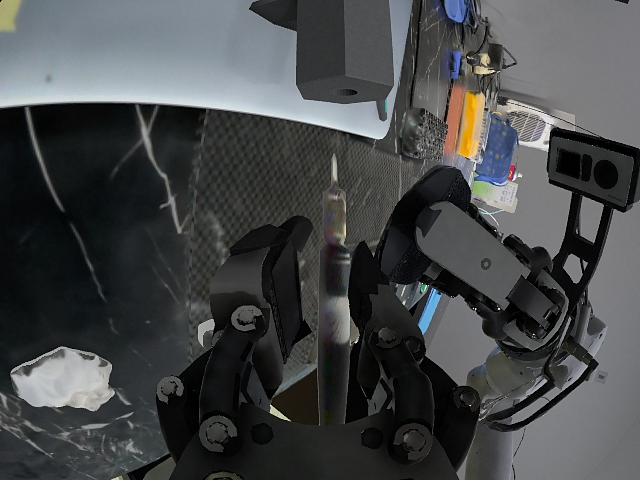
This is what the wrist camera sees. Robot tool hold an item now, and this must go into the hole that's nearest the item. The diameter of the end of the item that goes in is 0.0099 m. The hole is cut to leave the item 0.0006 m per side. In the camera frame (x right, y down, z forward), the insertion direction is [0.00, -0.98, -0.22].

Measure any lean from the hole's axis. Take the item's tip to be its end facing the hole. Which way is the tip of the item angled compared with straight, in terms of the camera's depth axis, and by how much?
Away from the camera, 16.5°
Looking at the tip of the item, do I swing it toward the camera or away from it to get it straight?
Toward
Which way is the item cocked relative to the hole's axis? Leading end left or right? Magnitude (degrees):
Left, 0.8°
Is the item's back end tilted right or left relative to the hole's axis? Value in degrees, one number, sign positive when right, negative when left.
0.8
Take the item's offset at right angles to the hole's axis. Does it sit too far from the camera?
Yes.
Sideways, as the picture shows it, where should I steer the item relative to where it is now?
Further right
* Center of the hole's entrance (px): [344, 92]
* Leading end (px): [334, 152]
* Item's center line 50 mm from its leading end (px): [334, 265]
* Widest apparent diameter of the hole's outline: 25 px
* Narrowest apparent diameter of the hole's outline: 7 px
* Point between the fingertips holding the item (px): [329, 255]
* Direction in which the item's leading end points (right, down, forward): [0.00, -1.00, 0.07]
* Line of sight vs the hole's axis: 73.8°
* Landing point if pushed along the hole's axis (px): [333, 95]
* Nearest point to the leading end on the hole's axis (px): [345, 151]
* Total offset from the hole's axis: 6.8 mm
